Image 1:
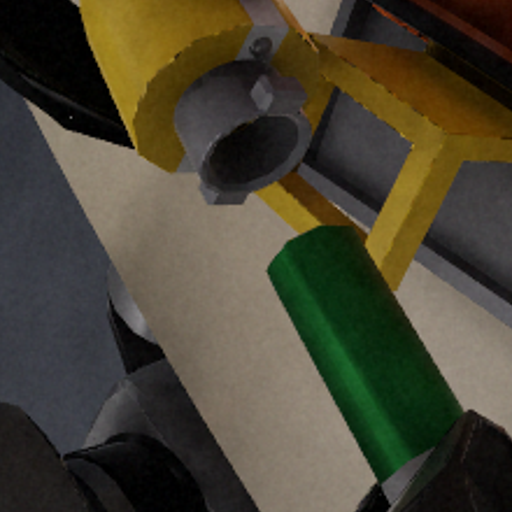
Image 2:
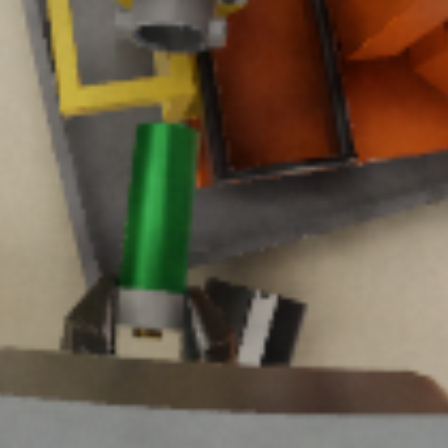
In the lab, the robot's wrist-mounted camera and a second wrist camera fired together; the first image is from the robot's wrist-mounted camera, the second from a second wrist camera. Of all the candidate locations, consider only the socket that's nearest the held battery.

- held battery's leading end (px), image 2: (167, 129)
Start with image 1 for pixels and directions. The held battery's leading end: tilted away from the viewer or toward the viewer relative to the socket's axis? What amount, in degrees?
0 deg
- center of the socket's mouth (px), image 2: (169, 38)
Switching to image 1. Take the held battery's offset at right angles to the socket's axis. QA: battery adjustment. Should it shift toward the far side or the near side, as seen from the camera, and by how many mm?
Far side, 3.1 mm
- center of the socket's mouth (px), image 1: (256, 154)
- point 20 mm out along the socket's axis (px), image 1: (310, 249)
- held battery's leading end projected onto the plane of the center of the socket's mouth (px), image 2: (178, 35)
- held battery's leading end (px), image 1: (310, 253)
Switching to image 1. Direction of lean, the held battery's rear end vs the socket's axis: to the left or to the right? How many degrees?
0 deg
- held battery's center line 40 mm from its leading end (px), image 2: (149, 310)
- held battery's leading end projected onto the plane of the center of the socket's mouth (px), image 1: (249, 145)
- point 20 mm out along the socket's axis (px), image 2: (160, 121)
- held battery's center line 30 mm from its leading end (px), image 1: (408, 426)
